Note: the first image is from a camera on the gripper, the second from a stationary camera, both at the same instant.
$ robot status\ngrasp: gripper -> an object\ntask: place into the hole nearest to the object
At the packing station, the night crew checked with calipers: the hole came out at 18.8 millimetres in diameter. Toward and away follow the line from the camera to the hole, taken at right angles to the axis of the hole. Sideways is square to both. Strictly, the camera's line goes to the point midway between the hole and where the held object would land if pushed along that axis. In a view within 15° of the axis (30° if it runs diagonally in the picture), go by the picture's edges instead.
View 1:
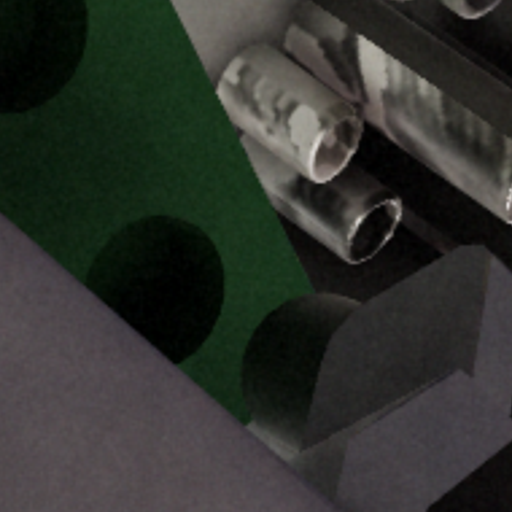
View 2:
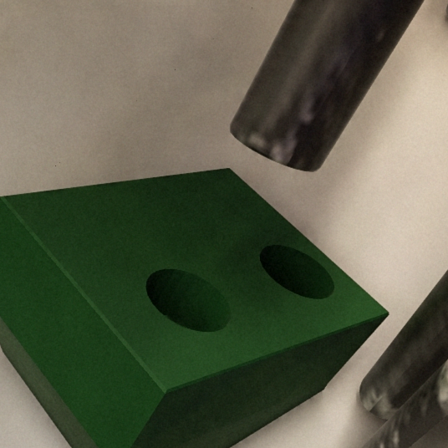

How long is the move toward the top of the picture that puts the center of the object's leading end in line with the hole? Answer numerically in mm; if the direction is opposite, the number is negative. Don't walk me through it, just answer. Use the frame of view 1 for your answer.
0.6
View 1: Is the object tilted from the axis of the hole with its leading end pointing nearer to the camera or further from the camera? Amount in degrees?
11° further
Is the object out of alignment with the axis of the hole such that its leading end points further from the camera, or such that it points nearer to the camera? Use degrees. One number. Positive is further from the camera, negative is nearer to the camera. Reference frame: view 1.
11
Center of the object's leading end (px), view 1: [311, 369]
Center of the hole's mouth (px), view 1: [155, 294]
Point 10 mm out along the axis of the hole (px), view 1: [199, 314]
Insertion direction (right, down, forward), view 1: [-0.63, -0.26, 0.74]
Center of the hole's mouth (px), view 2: [188, 299]
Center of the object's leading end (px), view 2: [272, 150]
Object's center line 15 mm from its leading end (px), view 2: [324, 58]
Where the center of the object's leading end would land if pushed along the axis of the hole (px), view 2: [186, 297]
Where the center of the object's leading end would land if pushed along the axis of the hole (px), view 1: [152, 298]
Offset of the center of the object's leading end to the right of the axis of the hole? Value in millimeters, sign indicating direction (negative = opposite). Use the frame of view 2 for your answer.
-0.6
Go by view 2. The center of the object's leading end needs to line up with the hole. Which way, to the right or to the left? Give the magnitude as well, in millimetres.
0.6 mm right
